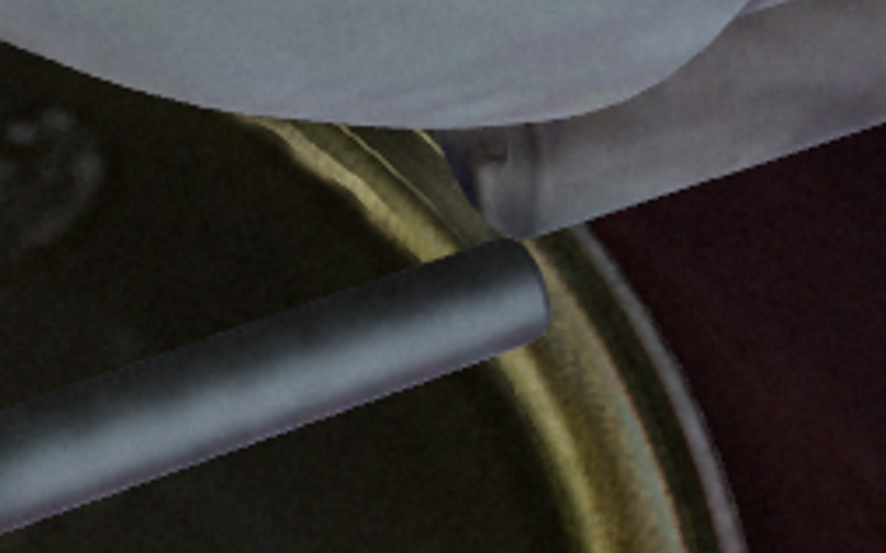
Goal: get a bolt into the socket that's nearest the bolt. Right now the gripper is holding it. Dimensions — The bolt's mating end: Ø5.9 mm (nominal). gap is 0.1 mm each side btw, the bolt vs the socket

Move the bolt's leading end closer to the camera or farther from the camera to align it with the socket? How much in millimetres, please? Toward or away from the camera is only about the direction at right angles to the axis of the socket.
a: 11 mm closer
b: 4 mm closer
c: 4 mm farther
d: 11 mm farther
c
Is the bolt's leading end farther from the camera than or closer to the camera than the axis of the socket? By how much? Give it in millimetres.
closer, 4 mm
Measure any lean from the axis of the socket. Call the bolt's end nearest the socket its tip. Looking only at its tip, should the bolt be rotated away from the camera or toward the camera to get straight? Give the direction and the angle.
Toward the camera, 2°
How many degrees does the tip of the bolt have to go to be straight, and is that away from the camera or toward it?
2°, toward the camera
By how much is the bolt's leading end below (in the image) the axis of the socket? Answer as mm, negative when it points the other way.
10
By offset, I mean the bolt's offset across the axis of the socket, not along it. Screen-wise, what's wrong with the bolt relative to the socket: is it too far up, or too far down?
It's too far down on the screen.
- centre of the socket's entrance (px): (475, 112)
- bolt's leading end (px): (528, 285)
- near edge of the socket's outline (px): (495, 104)
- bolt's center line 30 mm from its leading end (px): (20, 464)
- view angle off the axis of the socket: 68°
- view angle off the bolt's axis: 67°
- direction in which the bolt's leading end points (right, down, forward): [0.88, -0.31, 0.36]
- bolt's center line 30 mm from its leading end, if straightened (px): (15, 465)
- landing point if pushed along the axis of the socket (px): (558, 274)
